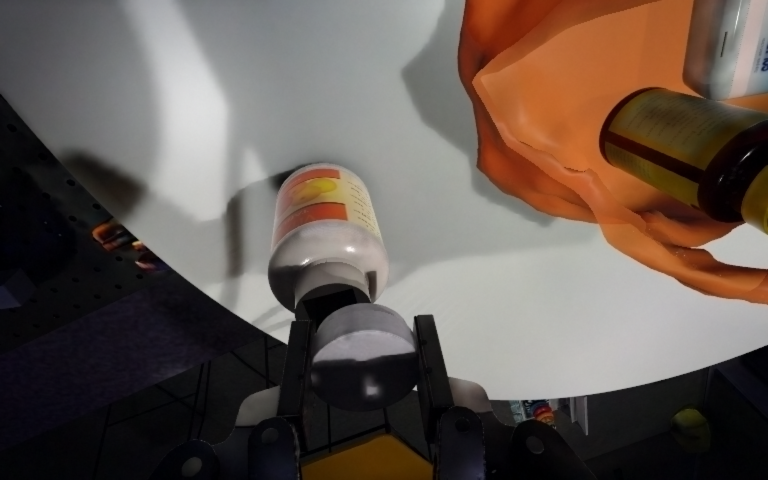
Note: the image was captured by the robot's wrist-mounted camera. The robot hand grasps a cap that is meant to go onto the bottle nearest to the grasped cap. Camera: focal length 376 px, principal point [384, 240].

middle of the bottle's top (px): [334, 312]
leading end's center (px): [363, 340]
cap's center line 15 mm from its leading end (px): [365, 371]
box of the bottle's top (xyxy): [294, 283, 371, 338]
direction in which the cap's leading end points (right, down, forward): [-0.10, -0.48, 0.87]
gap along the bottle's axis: 17 mm
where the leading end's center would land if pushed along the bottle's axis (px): [357, 308]
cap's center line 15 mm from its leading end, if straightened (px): [368, 374]

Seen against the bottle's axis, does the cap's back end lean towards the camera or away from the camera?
towards

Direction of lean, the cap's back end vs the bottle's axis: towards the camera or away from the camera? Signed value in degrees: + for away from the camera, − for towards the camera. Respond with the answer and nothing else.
-7

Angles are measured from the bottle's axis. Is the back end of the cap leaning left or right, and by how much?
Left, 4°

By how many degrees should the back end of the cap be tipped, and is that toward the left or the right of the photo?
4°, toward the right.
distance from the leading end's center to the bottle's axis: 10 mm
